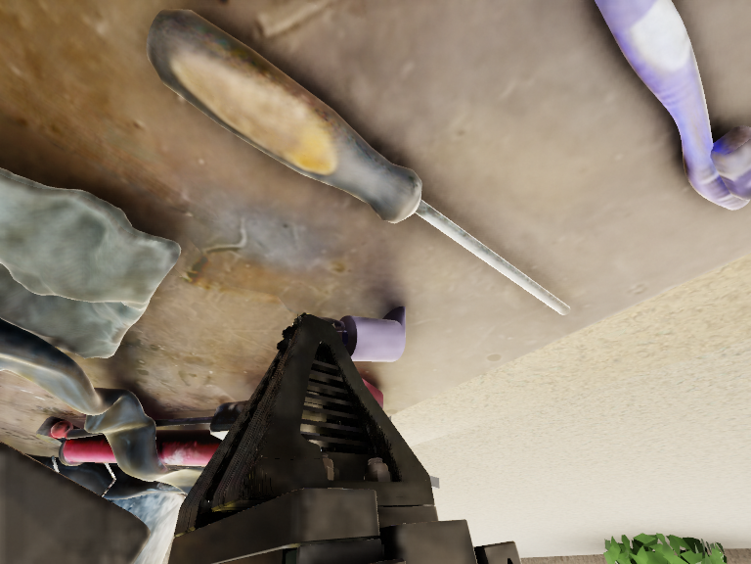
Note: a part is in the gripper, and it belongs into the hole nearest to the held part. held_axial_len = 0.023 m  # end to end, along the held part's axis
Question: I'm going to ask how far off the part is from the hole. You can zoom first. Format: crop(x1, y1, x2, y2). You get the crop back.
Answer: crop(270, 270, 370, 370)
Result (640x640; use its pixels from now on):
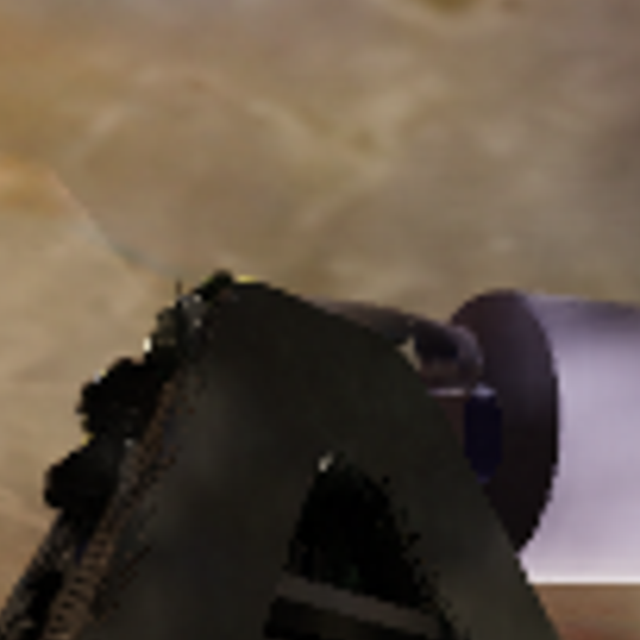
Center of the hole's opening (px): [482, 433]
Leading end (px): [472, 360]
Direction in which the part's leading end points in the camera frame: [0.71, 0.16, 0.69]
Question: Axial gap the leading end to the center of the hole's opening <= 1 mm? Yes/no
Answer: Yes
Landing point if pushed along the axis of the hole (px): [479, 361]
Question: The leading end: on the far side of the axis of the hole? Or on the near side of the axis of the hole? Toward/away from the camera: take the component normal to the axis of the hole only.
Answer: Far side
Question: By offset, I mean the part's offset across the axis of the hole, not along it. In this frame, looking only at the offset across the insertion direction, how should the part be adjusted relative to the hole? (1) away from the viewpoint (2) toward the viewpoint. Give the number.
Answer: 2
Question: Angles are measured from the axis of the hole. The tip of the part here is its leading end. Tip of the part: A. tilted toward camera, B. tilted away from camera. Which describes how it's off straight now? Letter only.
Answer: B
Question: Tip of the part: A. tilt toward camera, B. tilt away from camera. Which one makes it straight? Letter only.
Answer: A
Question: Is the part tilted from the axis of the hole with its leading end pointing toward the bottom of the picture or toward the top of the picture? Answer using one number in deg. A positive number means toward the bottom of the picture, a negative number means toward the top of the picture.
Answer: 0
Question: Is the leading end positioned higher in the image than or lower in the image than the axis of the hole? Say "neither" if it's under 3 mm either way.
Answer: Higher
